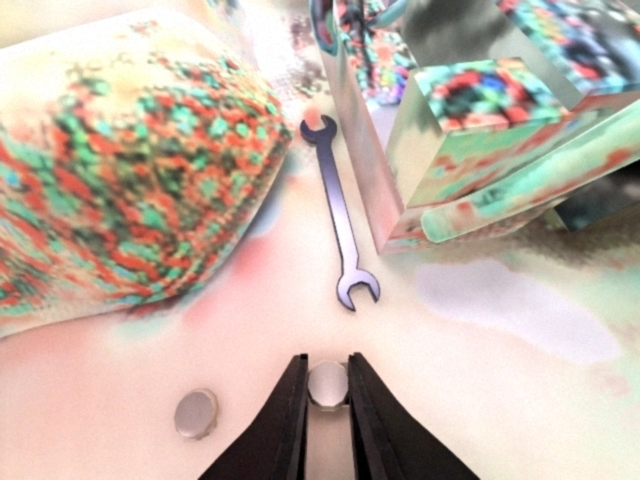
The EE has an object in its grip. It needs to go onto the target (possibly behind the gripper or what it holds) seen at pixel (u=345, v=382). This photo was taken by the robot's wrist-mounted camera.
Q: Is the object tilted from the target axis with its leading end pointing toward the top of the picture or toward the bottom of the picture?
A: down
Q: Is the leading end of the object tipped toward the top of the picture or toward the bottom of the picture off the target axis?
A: down
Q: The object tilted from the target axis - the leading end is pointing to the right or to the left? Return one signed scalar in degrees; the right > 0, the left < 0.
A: 0
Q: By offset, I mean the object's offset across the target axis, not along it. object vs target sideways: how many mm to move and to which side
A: 6.9 mm, right
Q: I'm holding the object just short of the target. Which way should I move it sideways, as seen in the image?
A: Right.
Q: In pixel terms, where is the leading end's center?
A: (328, 386)
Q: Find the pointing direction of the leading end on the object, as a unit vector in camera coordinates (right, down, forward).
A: [0.01, 0.73, 0.68]
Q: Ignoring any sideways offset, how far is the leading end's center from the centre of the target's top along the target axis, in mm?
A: Can't tell exactly when looking along the axis: roughly 0 to 7 mm. A side view would settle it.
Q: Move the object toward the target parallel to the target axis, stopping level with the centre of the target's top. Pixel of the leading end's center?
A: (327, 384)
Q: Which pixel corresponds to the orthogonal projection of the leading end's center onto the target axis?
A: (346, 384)
